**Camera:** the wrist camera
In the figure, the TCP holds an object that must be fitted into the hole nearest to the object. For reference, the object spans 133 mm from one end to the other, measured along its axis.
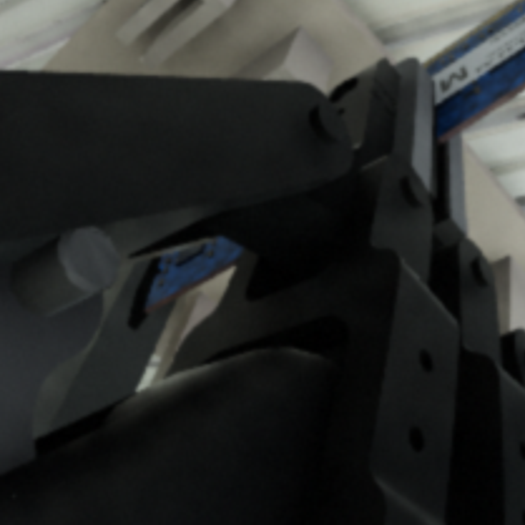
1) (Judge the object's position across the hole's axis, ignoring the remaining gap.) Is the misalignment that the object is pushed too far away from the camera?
No

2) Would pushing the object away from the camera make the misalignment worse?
No

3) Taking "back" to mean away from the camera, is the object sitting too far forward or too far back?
too far forward

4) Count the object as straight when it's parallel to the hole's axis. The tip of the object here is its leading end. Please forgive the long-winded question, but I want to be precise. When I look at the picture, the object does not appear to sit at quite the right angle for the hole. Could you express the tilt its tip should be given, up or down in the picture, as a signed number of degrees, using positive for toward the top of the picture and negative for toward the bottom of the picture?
+3.7°

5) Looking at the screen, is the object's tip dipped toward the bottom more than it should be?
Yes

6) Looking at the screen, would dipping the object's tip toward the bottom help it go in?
No

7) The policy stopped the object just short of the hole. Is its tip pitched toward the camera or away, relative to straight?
Its tip is pitched toward the camera.
